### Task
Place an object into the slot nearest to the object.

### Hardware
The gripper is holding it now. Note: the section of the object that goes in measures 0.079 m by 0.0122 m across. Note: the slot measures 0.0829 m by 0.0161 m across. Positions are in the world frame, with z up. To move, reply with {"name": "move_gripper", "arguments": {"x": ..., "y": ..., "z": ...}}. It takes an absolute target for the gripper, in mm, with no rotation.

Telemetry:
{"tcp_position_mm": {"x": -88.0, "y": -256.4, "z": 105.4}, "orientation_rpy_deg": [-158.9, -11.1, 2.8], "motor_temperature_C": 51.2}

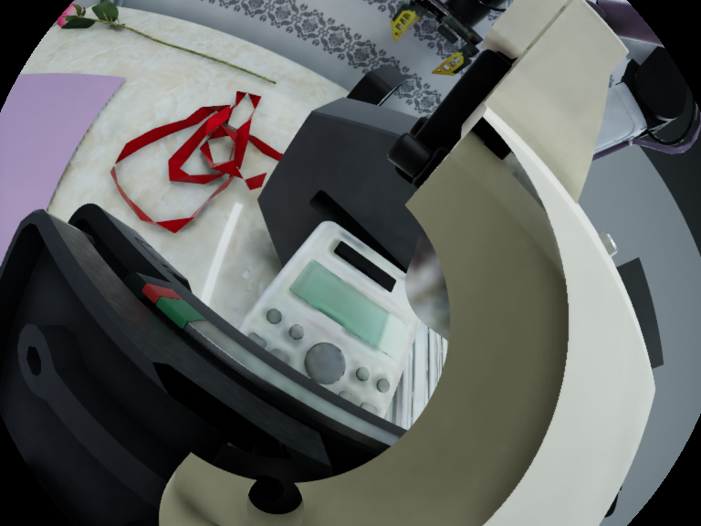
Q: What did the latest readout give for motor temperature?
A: 51.2 C

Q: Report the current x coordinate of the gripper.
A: -88.0 mm
